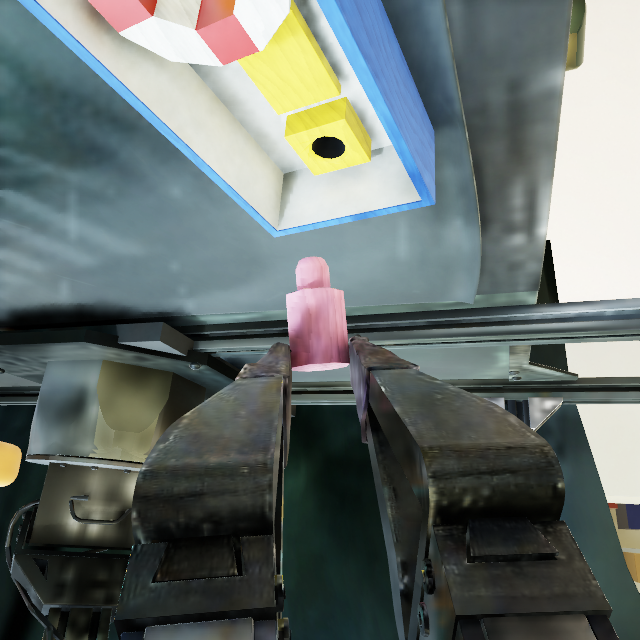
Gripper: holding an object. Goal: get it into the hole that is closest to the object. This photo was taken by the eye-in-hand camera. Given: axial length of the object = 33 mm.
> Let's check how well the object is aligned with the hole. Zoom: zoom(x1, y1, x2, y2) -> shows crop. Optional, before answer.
zoom(150, 90, 490, 430)
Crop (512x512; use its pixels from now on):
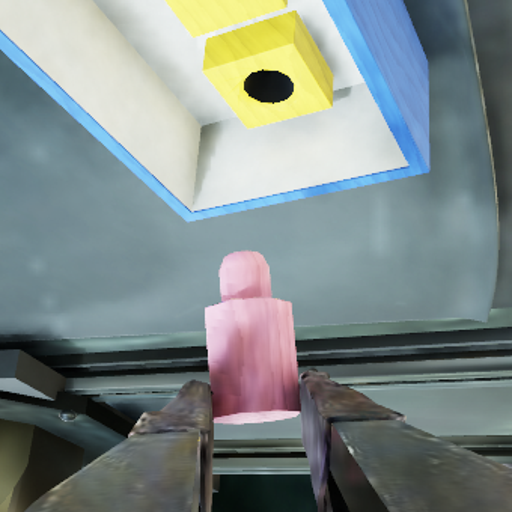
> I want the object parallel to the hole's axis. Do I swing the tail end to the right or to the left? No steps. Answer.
Left
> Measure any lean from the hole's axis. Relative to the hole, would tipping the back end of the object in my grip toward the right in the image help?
No
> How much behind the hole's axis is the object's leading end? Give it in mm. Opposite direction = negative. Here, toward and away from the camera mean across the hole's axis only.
0.5
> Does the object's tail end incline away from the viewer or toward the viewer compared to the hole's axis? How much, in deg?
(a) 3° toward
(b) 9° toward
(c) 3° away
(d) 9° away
d
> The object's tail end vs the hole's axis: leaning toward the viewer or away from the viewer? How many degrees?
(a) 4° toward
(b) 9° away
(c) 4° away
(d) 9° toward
b
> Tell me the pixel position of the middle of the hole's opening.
[268, 90]
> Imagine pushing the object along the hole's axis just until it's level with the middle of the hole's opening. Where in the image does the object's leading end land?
[256, 90]
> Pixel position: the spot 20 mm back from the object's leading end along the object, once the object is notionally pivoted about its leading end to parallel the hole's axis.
[235, 348]
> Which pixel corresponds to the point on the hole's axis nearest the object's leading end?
[256, 256]
